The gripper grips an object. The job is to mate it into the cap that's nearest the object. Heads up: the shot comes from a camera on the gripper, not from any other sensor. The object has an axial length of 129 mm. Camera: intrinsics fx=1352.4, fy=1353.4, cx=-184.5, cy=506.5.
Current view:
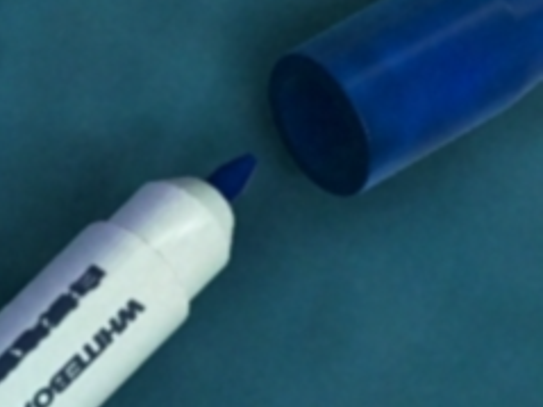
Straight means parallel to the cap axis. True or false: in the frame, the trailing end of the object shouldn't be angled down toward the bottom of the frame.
True

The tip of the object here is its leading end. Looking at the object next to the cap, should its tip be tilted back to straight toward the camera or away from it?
Its tip should be tilted back toward the camera.

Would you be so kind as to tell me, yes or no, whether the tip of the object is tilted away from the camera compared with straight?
Yes

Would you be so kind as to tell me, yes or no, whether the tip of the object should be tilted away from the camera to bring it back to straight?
No

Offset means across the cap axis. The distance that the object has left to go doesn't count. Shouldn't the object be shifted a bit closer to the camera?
No

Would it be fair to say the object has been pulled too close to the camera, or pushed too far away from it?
pulled

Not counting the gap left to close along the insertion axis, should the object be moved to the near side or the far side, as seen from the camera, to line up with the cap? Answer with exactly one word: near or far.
far
